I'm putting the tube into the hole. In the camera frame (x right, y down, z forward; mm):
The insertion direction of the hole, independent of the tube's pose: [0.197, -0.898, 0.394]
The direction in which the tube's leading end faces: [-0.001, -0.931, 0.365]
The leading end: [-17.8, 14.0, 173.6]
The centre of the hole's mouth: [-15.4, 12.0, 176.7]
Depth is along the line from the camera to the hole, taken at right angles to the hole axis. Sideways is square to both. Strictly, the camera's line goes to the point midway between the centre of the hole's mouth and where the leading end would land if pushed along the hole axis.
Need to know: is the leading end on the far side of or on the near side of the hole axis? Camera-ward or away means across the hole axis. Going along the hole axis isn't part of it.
near side

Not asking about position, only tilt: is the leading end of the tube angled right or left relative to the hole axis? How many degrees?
left, 12°

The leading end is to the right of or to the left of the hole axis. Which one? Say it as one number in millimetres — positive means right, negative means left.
-2.1
